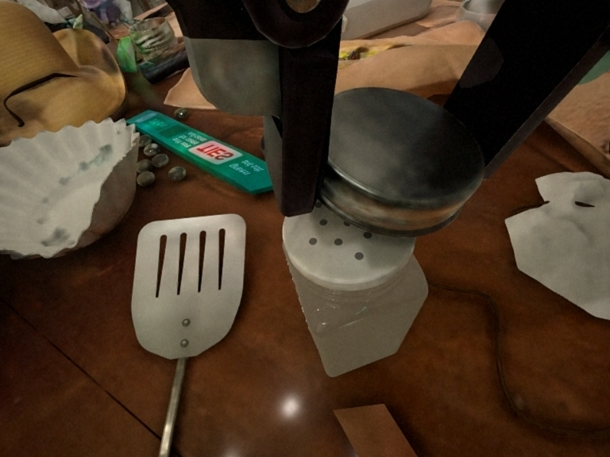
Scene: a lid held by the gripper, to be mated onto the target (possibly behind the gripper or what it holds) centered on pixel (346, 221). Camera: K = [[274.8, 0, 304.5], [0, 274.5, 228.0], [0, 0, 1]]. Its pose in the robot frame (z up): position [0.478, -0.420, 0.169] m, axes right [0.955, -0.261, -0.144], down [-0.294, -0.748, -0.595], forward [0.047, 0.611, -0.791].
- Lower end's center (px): [382, 168]
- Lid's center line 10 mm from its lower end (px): [396, 139]
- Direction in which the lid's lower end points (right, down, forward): [-0.11, 0.55, 0.83]
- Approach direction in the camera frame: [0.14, 0.60, 0.79]
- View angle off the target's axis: 38°
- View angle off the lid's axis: 50°
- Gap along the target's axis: 11.3 mm
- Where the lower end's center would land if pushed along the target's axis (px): [379, 197]
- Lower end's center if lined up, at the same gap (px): [345, 194]
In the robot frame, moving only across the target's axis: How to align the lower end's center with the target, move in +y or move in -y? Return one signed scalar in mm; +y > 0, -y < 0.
-5.1
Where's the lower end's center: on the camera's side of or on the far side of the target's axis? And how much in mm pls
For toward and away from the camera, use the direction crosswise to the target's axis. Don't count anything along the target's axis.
Far side, 9.8 mm
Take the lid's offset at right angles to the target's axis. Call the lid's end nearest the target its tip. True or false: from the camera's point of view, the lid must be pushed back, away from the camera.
False
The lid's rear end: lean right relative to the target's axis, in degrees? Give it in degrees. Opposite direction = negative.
15
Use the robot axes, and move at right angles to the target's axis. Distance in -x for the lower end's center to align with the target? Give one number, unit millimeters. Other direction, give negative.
12.4
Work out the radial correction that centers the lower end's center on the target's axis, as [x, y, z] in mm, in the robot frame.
[-12.4, -5.1, 0.0]
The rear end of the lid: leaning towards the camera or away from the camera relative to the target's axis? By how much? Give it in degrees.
Towards, 1°
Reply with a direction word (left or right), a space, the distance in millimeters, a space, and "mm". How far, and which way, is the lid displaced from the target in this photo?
right 9.3 mm
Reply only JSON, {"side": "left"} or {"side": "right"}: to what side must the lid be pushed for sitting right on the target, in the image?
{"side": "left"}
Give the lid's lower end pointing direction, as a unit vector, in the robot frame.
[-0.22, 0.13, -0.97]
